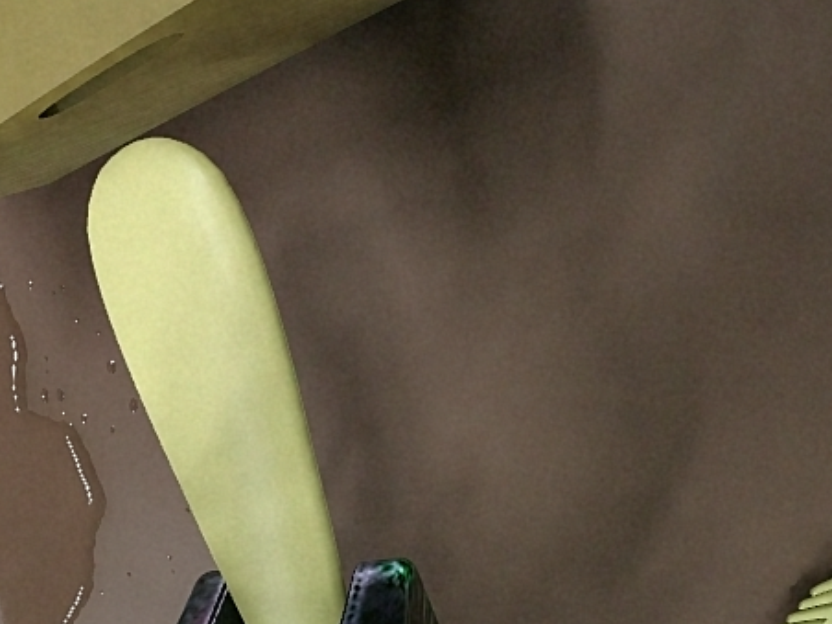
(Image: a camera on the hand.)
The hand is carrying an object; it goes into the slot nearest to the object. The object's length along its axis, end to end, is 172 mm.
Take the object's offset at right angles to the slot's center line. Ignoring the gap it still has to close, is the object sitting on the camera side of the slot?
No

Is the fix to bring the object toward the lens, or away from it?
Toward the lens, 2.7 mm.

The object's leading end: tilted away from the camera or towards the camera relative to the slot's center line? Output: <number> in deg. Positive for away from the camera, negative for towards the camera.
8

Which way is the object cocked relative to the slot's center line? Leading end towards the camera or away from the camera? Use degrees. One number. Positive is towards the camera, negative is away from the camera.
-8

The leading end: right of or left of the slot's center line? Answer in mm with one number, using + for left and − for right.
0.3

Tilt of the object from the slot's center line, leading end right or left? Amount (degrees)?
5° right
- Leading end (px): [131, 144]
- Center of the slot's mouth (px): [105, 78]
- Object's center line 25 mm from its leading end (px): [194, 333]
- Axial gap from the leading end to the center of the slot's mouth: 8.6 mm
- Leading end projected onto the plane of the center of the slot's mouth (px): [105, 84]
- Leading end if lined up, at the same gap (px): [133, 141]
